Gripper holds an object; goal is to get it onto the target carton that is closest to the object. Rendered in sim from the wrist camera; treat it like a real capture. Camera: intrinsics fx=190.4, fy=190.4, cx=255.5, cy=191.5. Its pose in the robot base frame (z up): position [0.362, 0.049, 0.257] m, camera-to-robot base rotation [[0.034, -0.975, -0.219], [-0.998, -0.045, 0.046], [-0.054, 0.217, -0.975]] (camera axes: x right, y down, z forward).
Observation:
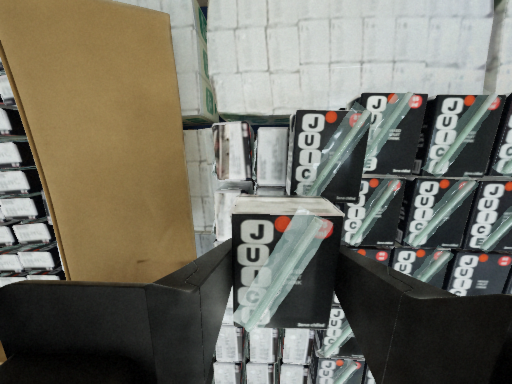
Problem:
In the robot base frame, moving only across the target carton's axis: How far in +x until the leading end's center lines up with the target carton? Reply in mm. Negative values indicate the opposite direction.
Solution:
-3
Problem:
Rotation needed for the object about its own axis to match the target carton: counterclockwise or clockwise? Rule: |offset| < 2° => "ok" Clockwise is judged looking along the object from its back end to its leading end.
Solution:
ok
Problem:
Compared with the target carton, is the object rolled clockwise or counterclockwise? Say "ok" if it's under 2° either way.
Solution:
ok
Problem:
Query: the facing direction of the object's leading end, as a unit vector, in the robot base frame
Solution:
[0.03, 0.04, -1.00]
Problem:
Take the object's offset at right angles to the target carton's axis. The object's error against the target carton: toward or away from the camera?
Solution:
Toward
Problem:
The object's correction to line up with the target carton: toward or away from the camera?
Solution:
Away
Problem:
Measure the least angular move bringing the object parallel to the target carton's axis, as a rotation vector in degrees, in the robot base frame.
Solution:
[-2, 2, 0]
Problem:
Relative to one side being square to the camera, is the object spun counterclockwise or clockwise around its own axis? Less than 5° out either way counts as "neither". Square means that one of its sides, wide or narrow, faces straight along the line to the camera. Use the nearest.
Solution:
clockwise
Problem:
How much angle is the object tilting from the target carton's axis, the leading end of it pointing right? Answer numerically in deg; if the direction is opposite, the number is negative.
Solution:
-2
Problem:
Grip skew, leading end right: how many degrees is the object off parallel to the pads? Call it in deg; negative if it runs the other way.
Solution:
0
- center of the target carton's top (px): (272, 215)
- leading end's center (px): (277, 241)
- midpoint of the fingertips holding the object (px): (277, 248)
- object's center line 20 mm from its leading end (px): (281, 260)
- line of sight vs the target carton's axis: 20°
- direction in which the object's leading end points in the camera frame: [0.02, -0.25, 0.97]
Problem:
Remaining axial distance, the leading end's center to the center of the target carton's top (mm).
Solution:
Unclear at this size: probably 48 to 67 mm. A closer look would settle it.
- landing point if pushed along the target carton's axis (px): (274, 212)
